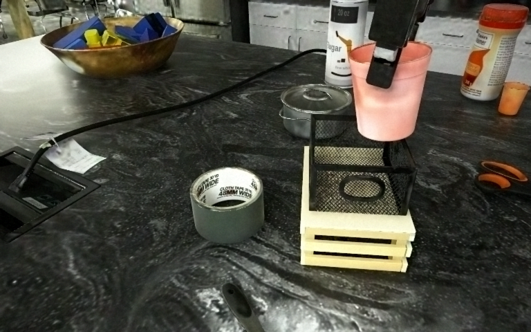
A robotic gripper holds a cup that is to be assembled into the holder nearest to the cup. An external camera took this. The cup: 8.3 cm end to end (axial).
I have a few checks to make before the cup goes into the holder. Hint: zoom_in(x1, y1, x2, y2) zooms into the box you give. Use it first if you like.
zoom_in(241, 10, 531, 300)
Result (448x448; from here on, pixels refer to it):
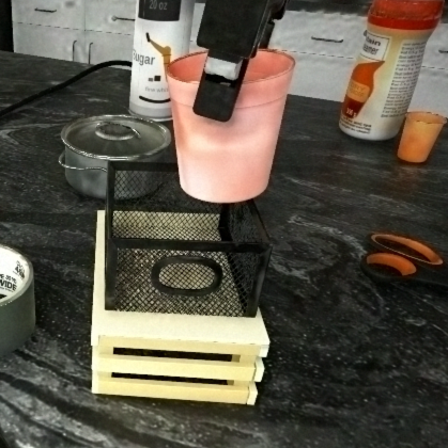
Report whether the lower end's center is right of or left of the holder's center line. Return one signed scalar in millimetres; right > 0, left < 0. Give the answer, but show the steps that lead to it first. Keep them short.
Lower end at (222,184), holder at (179,197)
Gap along the axis ≈ 5.9 mm
Pushed straight in, it lands at (221,192)
Its miss has a component of 40.6 px right
Scale that way ≈ 1.51 px/mm
Offset = 40.6 / 1.51 = 26.9 mm
So: 26.9
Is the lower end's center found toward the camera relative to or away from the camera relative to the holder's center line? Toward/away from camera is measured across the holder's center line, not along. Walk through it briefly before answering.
Lower end at (222,184), holder at (179,197)
Gap along the axis ≈ 5.9 mm
Pushed straight in, it lands at (221,192)
Its miss has a component of 9.7 px away from the camera
Scale that way ≈ 0.68 px/mm
Offset = 9.7 / 0.68 = 14.3 mm
So: Away
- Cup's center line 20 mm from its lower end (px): (224,158)
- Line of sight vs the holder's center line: 62°
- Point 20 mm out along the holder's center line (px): (183,170)
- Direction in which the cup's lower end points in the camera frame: [0.13, 0.84, 0.52]
